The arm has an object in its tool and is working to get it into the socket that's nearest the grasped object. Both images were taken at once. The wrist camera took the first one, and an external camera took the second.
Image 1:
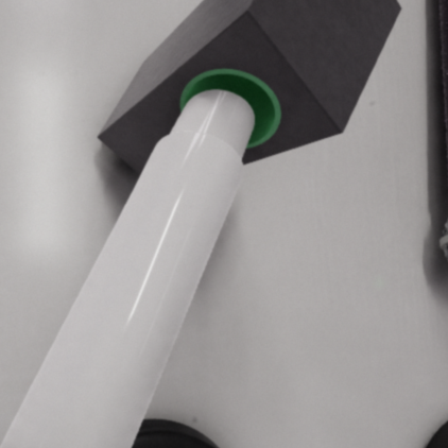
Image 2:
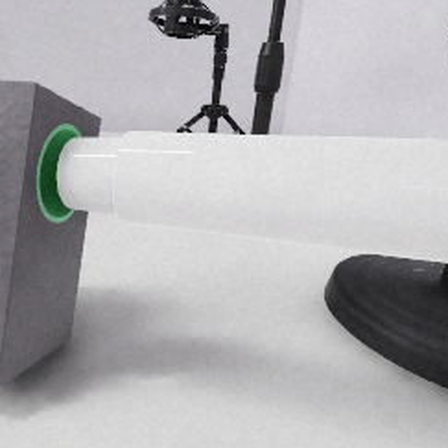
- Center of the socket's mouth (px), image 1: (226, 113)
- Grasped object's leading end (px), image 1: (218, 117)
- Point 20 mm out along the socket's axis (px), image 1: (202, 157)
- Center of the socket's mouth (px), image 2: (64, 174)
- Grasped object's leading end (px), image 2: (72, 173)
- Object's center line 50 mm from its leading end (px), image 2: (214, 184)
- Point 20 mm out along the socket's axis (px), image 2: (114, 181)
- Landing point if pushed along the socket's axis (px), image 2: (61, 171)
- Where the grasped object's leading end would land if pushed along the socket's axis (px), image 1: (223, 108)
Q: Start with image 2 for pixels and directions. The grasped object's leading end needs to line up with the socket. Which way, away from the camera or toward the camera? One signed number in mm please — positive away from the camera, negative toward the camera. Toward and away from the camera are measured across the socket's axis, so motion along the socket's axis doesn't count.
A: 2.5
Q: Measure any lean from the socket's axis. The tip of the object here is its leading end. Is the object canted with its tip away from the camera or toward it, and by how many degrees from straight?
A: Tip toward the camera, 2.2°
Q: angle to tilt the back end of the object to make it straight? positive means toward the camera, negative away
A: +2.2°
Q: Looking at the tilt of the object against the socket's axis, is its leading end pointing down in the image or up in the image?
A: Down
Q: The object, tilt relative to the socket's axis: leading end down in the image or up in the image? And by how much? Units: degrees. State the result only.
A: Down, 3.3°
